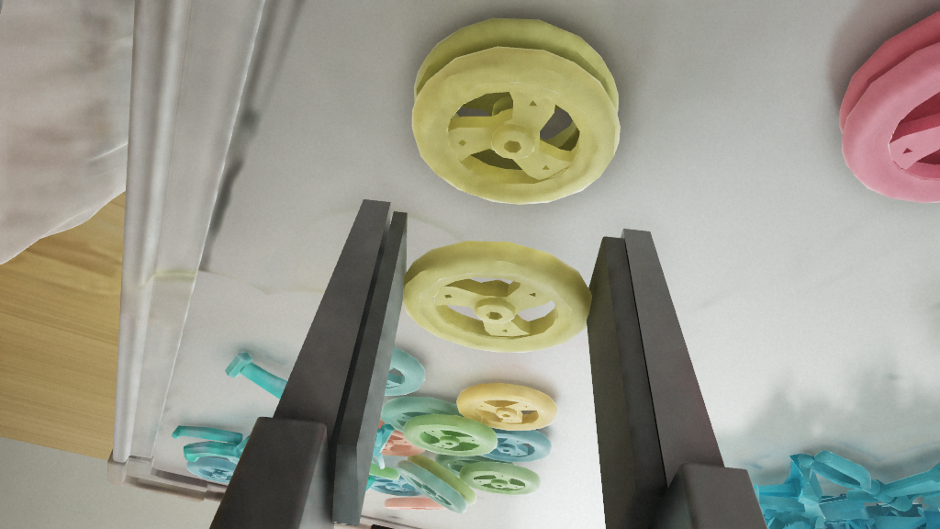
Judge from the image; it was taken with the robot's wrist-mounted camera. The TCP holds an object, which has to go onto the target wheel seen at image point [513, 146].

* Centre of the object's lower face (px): (497, 288)
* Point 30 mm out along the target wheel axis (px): (492, 328)
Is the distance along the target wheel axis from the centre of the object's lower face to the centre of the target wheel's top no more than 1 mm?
No
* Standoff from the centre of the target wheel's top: 12.4 mm
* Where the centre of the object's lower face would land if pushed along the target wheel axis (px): (504, 226)
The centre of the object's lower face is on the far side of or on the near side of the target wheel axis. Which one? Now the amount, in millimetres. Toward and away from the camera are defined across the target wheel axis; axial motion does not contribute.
Far side, 20.1 mm
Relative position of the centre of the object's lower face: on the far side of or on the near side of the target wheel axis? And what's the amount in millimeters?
Far side, 20.1 mm
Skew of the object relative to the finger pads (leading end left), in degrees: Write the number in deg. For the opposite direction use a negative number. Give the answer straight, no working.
-2
